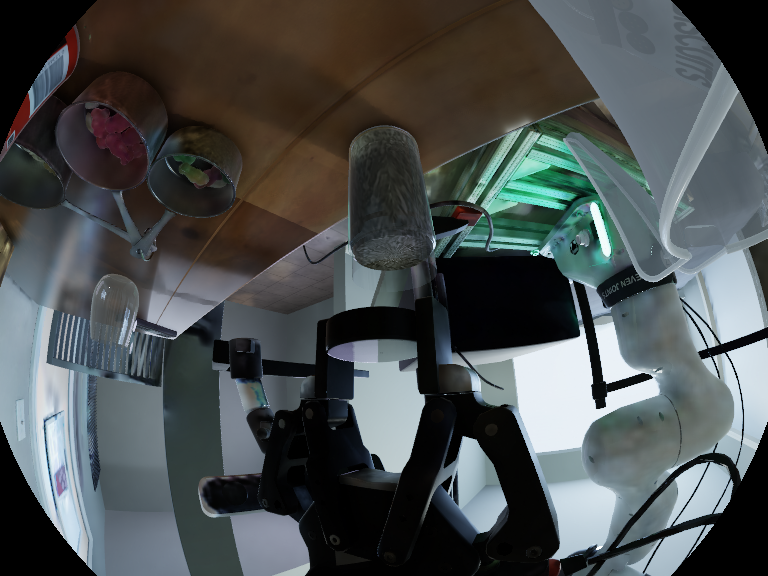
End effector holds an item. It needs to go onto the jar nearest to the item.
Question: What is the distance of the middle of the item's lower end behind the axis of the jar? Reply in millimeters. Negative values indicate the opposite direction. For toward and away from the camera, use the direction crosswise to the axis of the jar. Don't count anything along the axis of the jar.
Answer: -1.0

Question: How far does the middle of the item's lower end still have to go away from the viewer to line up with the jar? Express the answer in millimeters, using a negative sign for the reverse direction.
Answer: 1.0

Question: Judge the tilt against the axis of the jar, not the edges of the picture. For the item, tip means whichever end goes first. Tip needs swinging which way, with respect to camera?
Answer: Toward the camera.

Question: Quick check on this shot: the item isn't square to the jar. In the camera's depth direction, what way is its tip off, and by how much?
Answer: Away from the camera, 5.8°

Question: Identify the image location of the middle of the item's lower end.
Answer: x=377, y=325

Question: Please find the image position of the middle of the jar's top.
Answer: x=393, y=254

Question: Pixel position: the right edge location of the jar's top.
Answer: x=431, y=252

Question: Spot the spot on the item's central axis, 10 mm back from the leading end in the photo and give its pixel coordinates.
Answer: x=378, y=347

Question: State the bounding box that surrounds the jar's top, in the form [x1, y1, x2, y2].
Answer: [354, 234, 431, 270]

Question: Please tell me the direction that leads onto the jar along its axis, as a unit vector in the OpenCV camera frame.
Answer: [-0.06, -0.93, 0.35]

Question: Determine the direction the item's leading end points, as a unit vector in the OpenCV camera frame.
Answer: [-0.04, -0.89, 0.45]

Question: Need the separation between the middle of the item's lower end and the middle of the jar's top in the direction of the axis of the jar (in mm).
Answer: 34.9 mm

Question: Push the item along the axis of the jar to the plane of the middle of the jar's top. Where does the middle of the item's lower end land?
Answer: x=373, y=255

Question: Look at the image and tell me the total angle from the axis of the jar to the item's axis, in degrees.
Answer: 5.9°

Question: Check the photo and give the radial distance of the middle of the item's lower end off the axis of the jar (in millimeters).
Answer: 9.6 mm
